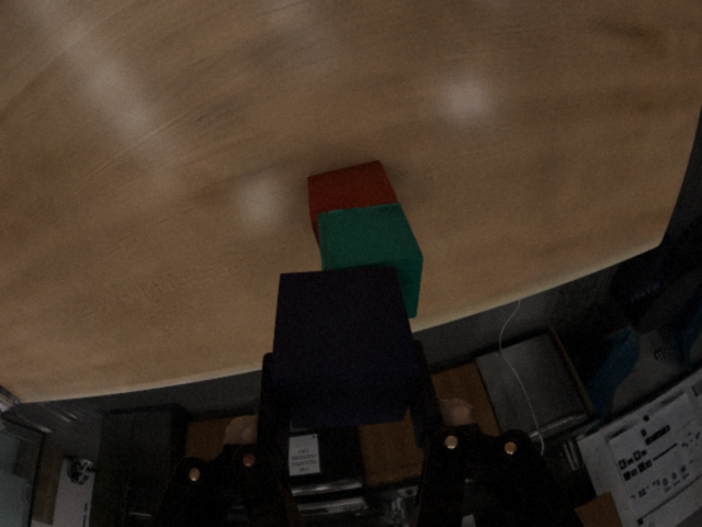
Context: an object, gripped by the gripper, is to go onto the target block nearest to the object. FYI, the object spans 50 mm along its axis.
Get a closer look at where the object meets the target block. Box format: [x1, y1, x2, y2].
[220, 170, 480, 430]
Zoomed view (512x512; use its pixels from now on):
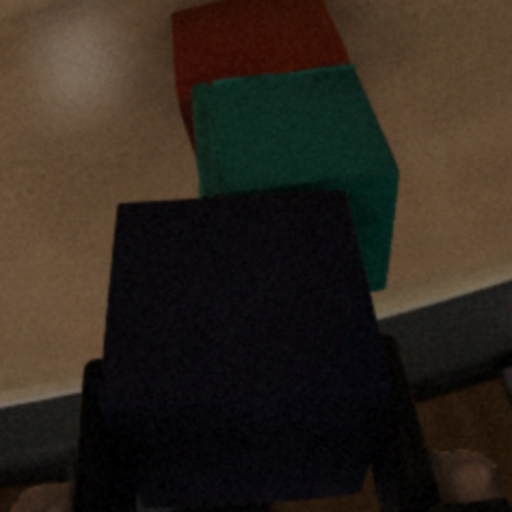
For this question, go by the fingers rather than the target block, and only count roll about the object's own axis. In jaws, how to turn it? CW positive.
-2°
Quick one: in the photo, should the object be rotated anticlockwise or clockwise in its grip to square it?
It should be rotated anticlockwise in its grip.
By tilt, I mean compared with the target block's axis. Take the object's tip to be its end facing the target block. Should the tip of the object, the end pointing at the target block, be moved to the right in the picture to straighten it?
No
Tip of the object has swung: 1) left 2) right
2
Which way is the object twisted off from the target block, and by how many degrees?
Clockwise, 3°
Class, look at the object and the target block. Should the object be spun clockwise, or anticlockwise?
anticlockwise
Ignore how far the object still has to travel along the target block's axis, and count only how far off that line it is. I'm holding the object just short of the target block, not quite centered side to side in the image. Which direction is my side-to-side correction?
Rightward.
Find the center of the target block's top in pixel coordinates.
(303, 249)
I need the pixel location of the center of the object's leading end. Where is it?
(236, 270)
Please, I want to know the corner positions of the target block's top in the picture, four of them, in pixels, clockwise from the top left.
(198, 197), (401, 169), (387, 291), (220, 316)
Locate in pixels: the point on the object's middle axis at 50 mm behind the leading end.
(249, 461)
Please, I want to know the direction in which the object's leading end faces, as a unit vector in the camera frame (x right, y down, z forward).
[-0.07, -0.67, 0.74]
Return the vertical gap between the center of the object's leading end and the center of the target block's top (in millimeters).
4.0 mm
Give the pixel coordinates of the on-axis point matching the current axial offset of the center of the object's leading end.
(306, 261)
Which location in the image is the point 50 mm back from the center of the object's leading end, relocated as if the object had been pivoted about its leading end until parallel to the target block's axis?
(264, 460)
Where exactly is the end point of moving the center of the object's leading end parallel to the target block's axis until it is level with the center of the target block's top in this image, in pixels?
(234, 257)
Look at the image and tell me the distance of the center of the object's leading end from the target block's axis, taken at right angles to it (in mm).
17.1 mm
